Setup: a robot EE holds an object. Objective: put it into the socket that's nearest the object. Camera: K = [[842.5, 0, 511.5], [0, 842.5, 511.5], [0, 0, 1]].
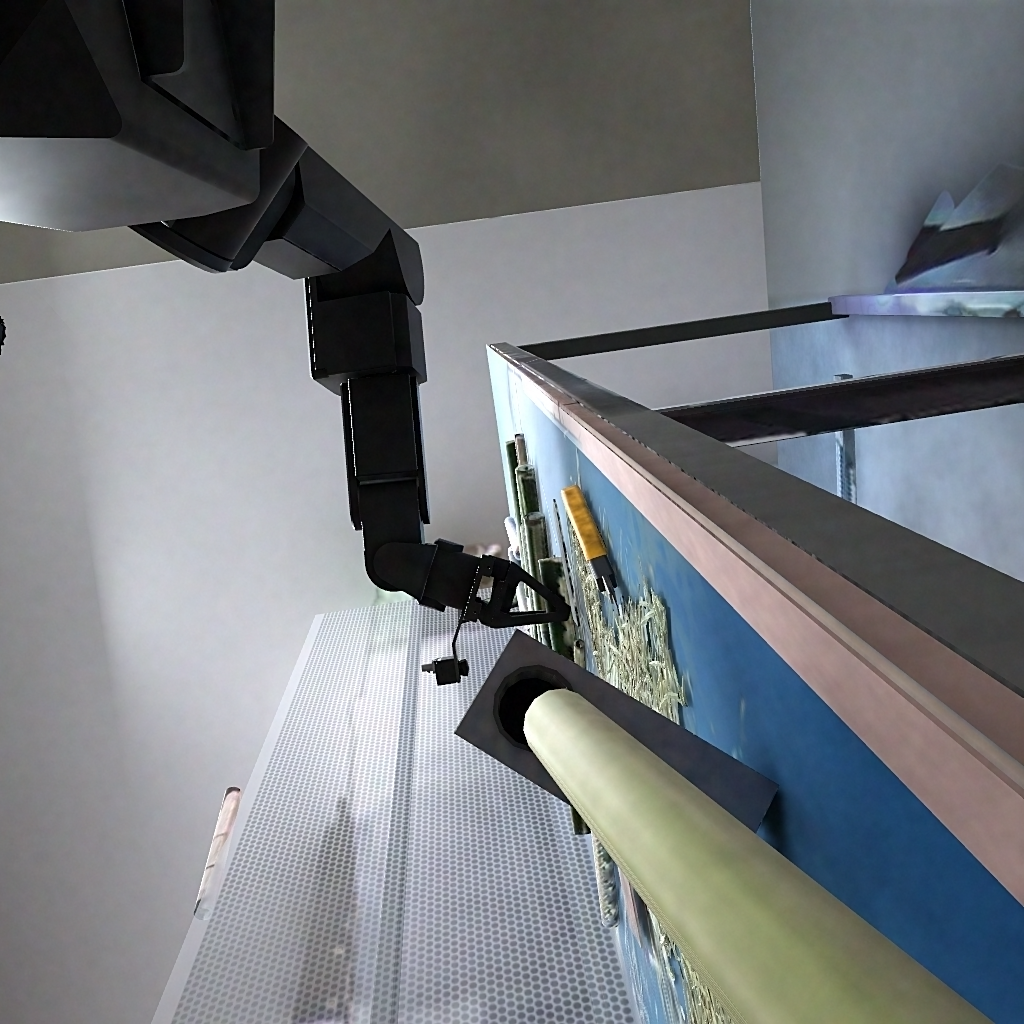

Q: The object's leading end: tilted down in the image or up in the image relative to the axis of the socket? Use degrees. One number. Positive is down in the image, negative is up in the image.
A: -14

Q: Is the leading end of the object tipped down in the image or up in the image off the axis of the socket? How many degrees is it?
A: Up, 14°

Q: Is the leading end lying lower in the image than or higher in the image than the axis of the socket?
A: Lower

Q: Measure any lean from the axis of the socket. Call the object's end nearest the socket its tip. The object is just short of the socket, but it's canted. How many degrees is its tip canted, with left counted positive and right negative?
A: +10°
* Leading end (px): (559, 724)
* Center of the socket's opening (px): (535, 707)
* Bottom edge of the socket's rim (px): (535, 747)
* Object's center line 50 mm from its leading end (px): (606, 773)
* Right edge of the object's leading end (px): (594, 723)
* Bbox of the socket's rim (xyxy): [498, 669, 572, 746]
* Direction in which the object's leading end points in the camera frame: [-0.17, 0.02, 0.99]
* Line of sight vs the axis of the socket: 3°

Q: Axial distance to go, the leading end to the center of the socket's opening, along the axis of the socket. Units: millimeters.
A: Can't tell exactly from nearly end-on: about 25 to 55 mm. A side view would help.
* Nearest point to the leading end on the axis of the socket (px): (538, 703)
